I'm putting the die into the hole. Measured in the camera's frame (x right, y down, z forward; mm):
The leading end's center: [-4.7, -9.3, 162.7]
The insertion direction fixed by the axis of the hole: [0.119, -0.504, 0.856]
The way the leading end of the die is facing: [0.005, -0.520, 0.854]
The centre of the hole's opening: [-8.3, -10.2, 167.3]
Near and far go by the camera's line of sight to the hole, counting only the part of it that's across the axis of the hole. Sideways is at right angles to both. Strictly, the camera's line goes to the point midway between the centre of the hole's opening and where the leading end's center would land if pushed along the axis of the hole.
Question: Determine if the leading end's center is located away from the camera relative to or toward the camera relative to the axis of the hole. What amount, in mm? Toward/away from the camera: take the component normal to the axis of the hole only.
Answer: 2.8 mm toward
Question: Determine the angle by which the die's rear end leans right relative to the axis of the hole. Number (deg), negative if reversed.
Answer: 6
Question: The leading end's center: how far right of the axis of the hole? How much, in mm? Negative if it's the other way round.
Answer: 3.4
